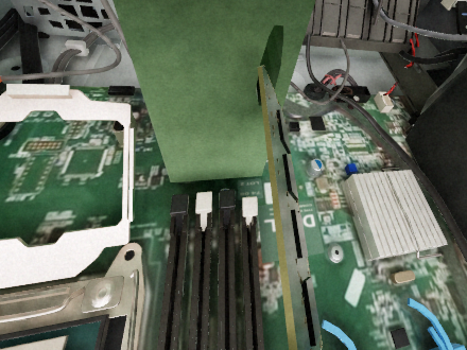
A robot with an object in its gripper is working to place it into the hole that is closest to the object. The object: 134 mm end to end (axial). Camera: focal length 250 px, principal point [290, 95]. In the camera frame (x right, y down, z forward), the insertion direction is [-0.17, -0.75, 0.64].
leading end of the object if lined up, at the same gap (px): [272, 90]
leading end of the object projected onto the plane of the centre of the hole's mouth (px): [269, 72]
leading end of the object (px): [272, 90]
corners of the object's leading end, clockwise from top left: [258, 62], [262, 61], [283, 111], [279, 112]
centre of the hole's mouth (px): [269, 71]
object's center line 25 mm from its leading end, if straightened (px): [285, 166]
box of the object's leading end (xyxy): [258, 61, 283, 112]

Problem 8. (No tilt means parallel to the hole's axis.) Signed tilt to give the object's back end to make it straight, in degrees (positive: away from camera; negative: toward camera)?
-7°

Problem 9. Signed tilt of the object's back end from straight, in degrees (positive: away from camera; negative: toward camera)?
+7°

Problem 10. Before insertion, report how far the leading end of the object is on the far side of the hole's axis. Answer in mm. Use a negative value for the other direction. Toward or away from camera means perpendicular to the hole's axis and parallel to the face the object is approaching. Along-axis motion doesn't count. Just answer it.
0.2
